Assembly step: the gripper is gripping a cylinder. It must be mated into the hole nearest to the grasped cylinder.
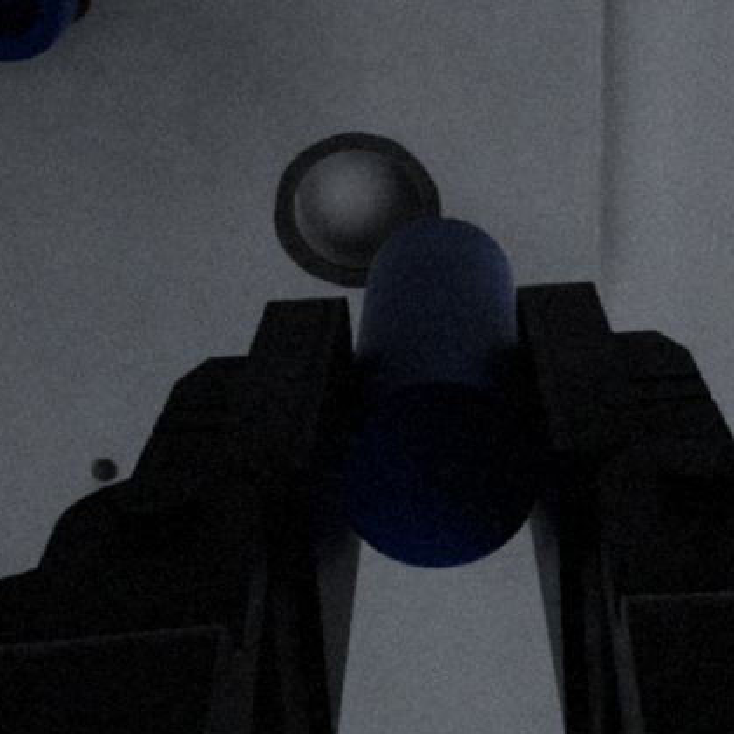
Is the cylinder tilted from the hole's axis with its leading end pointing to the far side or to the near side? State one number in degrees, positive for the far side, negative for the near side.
3

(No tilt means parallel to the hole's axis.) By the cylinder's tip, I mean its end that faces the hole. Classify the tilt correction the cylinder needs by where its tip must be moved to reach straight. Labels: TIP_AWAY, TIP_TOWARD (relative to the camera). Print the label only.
TIP_TOWARD

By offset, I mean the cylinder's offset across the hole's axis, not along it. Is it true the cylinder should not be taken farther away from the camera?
No

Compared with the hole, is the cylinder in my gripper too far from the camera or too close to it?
It's too close to the camera.

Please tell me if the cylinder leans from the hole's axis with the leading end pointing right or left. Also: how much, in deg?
1° right
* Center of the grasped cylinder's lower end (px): (440,286)
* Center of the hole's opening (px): (357,211)
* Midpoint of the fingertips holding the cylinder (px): (438,425)
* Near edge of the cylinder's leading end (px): (445,216)
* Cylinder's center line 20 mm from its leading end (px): (439,349)
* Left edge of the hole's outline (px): (292,206)
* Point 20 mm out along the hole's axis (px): (350,264)

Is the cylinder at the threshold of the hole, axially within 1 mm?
No
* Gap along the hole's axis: 3.35 cm
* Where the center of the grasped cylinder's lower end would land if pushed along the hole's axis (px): (438,192)
